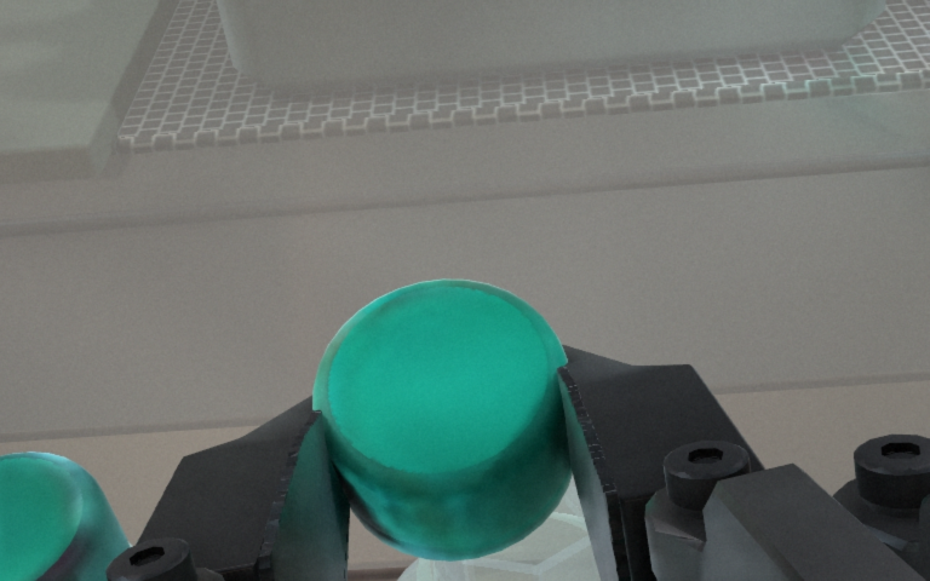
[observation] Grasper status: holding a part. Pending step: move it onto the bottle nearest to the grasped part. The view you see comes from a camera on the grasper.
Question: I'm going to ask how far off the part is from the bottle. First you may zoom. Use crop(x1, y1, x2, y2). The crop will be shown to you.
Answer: crop(260, 131, 710, 581)
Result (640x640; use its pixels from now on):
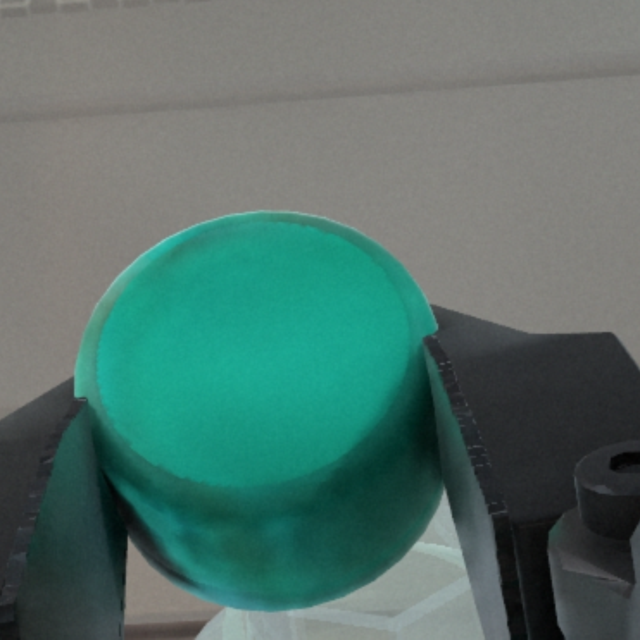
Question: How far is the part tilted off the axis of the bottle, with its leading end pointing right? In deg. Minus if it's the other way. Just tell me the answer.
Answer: 3
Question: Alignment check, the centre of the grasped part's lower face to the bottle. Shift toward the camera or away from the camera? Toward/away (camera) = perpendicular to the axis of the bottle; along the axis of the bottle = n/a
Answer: toward
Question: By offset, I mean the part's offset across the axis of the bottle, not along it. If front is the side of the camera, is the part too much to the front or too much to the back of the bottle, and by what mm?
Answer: Too much to the back, 0.6 mm.
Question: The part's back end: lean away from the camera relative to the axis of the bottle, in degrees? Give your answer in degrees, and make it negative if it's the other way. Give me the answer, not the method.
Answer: -12
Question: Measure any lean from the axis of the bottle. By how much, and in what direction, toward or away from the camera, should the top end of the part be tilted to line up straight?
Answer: 12° away from the camera
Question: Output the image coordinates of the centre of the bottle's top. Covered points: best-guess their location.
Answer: (368,519)
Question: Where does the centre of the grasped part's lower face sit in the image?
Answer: (279,452)
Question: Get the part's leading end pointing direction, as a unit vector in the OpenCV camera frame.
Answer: [0.12, 0.61, 0.78]
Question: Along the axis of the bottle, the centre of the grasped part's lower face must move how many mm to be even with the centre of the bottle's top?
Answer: 10.0 mm
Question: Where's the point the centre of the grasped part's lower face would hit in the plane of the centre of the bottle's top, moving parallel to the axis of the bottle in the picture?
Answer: (290,523)
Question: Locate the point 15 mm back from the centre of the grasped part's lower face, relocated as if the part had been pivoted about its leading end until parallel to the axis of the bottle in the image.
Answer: (262,333)
